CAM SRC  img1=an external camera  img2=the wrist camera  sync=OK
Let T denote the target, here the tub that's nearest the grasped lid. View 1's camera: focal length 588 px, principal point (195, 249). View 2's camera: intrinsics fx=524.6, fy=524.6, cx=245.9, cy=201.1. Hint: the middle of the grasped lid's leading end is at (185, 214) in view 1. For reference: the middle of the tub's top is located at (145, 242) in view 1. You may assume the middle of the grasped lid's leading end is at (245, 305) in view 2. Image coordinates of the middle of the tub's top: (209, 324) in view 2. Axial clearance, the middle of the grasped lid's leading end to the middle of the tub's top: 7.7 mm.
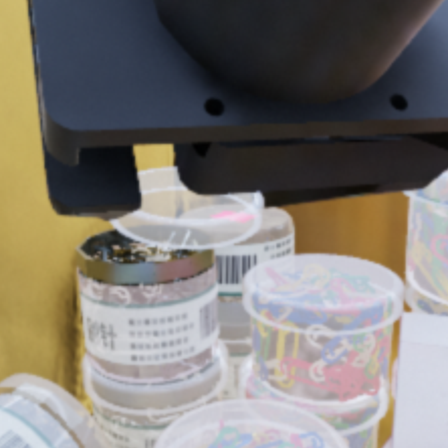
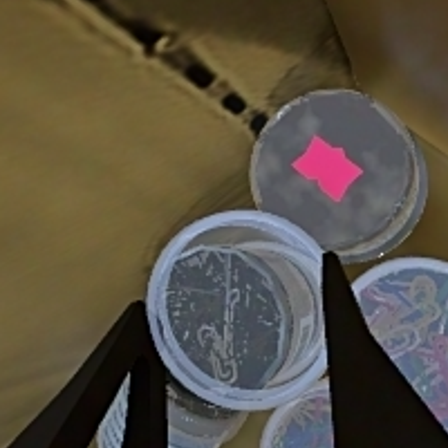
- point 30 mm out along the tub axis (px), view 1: (140, 157)
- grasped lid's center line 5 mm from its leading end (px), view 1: (186, 201)
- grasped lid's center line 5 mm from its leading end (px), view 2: (241, 309)
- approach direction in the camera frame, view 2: [0.33, 0.11, 0.94]
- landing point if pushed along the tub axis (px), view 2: (254, 303)
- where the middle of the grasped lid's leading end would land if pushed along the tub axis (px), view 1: (186, 235)
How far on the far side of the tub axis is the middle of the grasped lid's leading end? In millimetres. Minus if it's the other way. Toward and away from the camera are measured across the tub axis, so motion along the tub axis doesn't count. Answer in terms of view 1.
+6
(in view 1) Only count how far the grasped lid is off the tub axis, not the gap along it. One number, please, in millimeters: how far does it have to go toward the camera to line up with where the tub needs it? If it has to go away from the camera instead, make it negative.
+6 mm
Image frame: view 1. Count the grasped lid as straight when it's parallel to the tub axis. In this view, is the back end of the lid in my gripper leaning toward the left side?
No
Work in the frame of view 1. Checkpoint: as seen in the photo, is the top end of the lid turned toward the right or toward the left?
right
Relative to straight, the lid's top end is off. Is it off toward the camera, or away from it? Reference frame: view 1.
toward
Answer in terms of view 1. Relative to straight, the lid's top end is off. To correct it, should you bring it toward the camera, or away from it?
away
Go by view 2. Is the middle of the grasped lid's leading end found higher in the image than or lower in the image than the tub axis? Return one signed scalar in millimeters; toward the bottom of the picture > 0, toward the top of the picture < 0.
-3
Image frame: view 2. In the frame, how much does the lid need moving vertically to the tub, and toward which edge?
3 mm, toward the bottom edge
